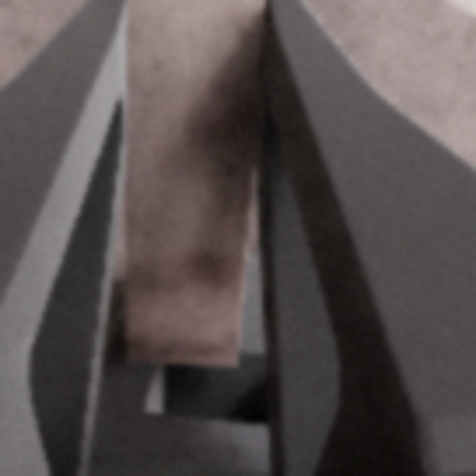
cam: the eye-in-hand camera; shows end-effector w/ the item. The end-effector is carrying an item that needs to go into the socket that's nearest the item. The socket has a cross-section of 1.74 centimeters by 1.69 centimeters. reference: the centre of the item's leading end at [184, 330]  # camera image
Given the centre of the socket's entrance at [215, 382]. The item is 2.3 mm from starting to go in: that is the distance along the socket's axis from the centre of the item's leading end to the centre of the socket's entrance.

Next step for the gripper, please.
Tilt the item's tail end 9.3° away from the camera, pivoting on its leading end. Twist it 5.9° clockwise, as seen from its tail end. Shift the item 4.9 mm right and 10.0 mm towards the camera. Then push it straight in.
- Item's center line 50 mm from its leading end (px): [195, 43]
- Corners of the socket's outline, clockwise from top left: [164, 343], [281, 354], [272, 425], [143, 411]
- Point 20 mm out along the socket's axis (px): [222, 269]
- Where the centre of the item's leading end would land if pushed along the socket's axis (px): [183, 341]
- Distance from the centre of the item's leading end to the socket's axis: 11.2 mm
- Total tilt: 9.3°
